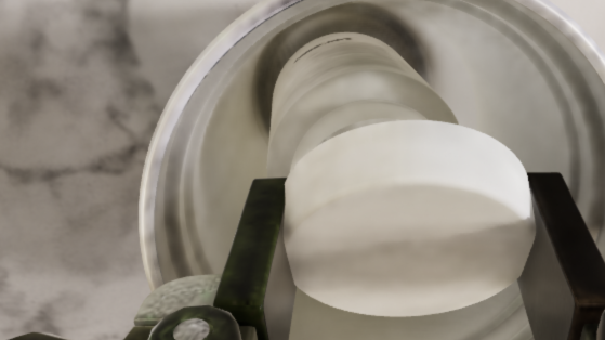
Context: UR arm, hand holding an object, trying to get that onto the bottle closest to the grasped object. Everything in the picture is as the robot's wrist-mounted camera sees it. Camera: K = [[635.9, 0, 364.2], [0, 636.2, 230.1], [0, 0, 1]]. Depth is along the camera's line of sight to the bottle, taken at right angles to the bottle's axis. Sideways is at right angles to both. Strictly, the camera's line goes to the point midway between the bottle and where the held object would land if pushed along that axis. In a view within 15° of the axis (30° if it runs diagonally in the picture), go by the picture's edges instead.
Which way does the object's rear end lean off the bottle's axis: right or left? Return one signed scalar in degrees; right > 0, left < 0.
-15

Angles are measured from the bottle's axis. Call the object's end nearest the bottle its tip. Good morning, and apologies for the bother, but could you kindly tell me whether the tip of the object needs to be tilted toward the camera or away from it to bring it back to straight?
Away

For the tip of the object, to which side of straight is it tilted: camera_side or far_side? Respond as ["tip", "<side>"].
["tip", "camera_side"]

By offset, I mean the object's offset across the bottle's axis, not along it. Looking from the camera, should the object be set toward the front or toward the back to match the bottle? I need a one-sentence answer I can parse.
It should be set toward the back.

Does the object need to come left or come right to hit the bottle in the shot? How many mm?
Left, 5 mm

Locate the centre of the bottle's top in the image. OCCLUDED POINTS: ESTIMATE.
(380, 206)

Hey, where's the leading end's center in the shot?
(404, 203)

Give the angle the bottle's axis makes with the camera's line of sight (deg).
24 degrees

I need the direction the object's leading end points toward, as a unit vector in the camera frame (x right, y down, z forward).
[-0.02, -0.83, 0.56]

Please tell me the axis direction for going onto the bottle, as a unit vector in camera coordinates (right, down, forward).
[-0.11, -0.41, 0.90]

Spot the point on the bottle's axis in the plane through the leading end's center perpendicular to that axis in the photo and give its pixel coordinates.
(393, 244)

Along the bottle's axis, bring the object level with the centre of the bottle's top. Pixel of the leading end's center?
(389, 170)

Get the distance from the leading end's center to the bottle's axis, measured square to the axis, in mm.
9 mm
